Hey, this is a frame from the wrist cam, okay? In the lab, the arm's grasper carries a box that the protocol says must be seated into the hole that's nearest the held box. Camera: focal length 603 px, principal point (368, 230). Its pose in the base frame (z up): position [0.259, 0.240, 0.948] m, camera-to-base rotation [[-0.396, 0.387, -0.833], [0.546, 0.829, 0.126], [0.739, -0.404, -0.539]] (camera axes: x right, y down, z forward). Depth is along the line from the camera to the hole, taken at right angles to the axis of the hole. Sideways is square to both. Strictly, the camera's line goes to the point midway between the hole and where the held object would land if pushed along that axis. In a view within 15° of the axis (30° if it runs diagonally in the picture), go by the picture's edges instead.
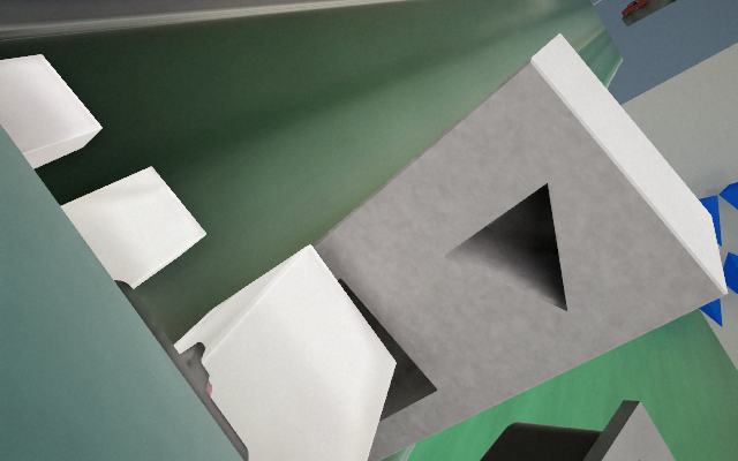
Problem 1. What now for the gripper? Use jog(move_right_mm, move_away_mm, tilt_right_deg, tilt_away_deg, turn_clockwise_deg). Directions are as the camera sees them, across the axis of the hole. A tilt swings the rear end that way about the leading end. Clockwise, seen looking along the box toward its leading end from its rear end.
jog(17.6, 5.6, -6, 14, -7)
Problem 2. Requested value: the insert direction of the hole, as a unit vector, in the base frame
[-1.00, 0.00, 0.00]
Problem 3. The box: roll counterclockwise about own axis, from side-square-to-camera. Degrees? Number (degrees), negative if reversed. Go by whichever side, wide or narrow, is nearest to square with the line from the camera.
-23
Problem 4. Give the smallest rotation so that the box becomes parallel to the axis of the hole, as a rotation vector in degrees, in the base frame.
[0, 15, -1]
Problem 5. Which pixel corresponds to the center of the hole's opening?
(347, 361)
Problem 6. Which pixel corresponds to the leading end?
(302, 335)
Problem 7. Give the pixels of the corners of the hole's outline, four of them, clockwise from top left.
(265, 336), (340, 277), (438, 390), (353, 435)
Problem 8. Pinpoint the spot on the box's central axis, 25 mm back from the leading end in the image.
(278, 372)
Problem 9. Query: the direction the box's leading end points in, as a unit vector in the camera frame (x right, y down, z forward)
[0.19, -0.28, 0.94]
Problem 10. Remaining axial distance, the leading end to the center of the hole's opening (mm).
10.1 mm
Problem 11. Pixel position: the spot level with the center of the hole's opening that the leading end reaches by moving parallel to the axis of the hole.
(316, 320)
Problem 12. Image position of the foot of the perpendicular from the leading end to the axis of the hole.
(334, 378)
